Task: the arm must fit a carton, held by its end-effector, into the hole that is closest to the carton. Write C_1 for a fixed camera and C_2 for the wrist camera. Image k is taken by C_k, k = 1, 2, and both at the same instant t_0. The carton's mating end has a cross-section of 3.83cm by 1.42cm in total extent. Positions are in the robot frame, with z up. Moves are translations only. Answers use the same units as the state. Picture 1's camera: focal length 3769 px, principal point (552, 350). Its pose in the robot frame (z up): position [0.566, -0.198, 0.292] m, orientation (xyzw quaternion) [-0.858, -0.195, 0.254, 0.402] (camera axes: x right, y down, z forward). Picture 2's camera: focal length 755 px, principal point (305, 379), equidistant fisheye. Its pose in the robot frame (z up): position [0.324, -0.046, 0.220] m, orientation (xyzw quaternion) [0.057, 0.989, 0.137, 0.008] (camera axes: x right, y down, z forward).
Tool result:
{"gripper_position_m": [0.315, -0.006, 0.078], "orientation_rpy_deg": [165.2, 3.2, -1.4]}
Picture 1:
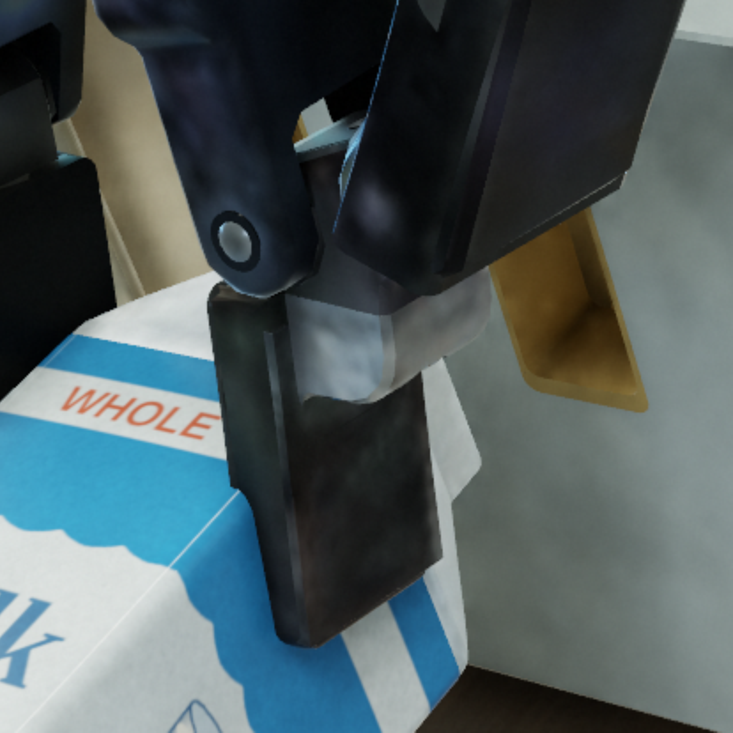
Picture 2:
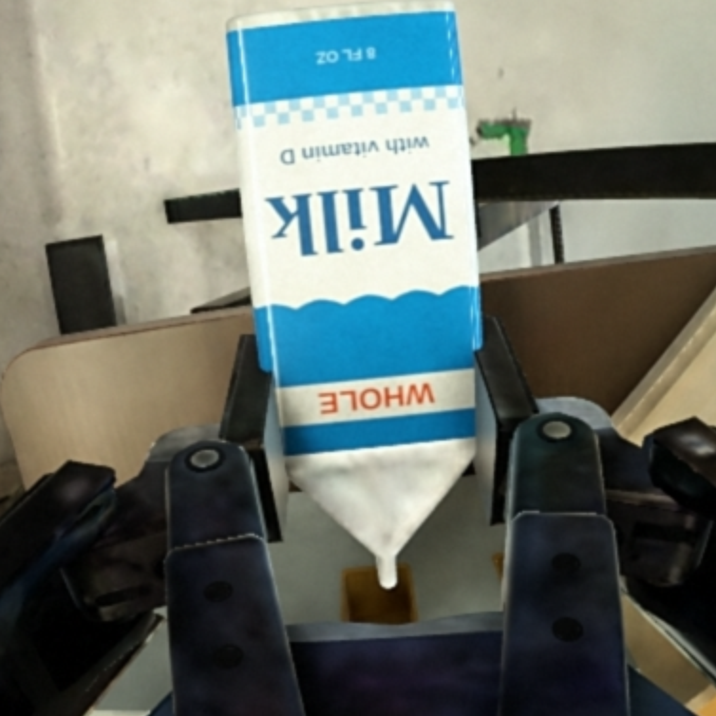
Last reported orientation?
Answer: [165.2, 3.2, -1.4]

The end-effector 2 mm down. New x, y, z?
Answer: [0.315, -0.006, 0.076]
